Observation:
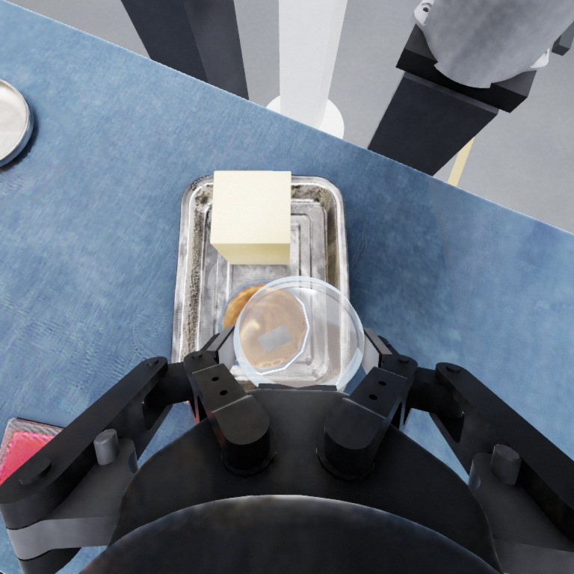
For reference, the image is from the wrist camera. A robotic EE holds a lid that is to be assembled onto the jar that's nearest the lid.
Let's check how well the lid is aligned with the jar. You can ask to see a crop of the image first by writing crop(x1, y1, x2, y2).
crop(120, 190, 430, 500)
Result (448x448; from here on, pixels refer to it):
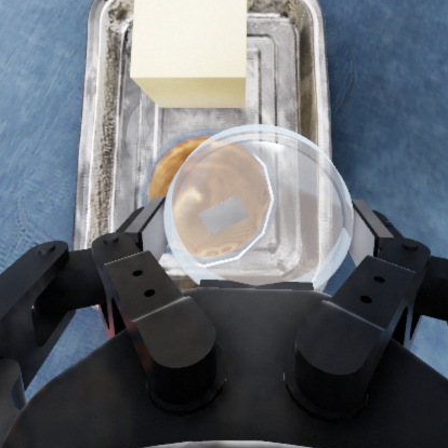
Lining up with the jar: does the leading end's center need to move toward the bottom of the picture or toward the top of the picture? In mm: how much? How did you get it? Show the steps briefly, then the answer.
Leading end at [257, 210], jar at [206, 197]
Gap along the axis ≈ 26.7 mm
Pushed straight on, it lands at [254, 206]
Its miss has a component of 9.2 px toward the bottom of the picture
Scale that way ≈ 1.79 px/mm
Offset = 9.2 / 1.79 = 5.1 mm
=> Up, 5.1 mm
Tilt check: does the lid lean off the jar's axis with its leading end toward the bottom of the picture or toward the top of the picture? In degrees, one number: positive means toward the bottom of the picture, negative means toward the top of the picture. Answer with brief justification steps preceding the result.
Leading end at [257, 210]
10 mm back along its center line: [257, 219]
If it were straight, that would be at [258, 211]
The difference has a component of 8.1 px toward the bottom of the picture
At about 2.27 px/mm, that's 8.1 / 2.27 = 3.6 mm
Its back end leans asin(3.6 / 10) = 21° that way, so its leading end points toward the top of the picture
=> -21
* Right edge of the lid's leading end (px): [345, 212]
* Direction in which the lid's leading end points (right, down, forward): [0.06, -0.21, 0.97]
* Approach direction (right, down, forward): [-0.02, 0.15, 0.99]
